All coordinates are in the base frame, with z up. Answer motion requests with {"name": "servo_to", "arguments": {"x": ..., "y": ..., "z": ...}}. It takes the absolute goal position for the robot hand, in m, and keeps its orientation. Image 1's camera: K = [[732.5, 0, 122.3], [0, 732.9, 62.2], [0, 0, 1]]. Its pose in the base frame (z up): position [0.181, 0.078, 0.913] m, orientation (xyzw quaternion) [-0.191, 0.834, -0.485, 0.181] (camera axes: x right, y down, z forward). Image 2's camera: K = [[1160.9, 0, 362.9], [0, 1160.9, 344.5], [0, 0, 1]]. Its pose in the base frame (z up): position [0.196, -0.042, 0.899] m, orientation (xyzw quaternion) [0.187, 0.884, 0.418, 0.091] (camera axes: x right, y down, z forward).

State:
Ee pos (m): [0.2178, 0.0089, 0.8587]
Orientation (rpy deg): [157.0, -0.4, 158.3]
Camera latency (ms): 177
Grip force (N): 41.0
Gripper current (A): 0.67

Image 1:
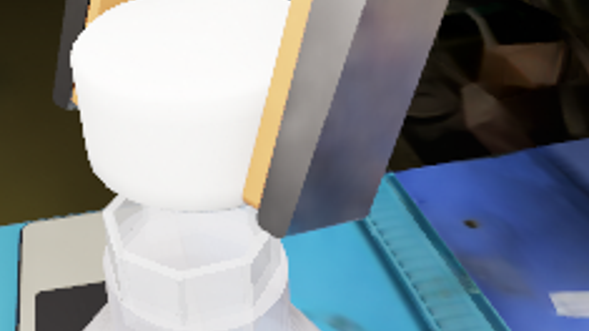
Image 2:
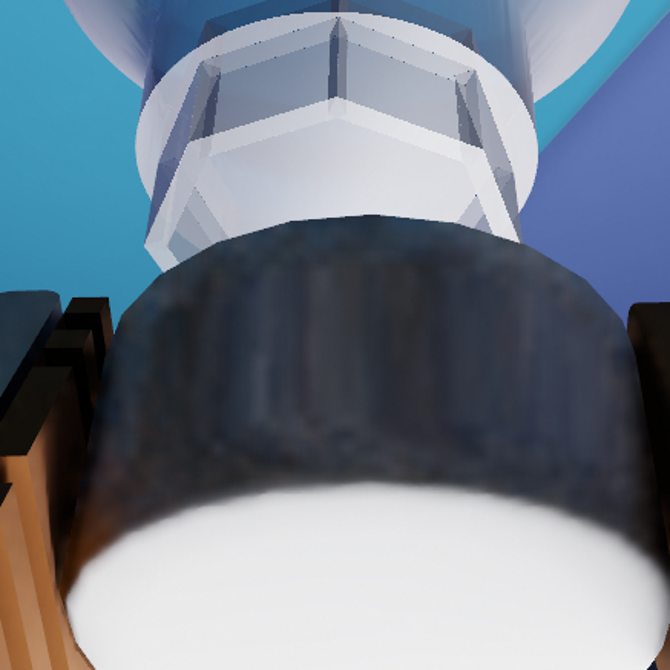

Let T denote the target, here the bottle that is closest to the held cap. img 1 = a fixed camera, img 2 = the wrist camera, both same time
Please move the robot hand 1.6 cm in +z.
{"name": "servo_to", "arguments": {"x": 0.2178, "y": 0.0089, "z": 0.8747}}
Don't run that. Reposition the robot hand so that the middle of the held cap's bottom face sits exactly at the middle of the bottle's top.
{"name": "servo_to", "arguments": {"x": 0.2206, "y": 0.0094, "z": 0.8463}}
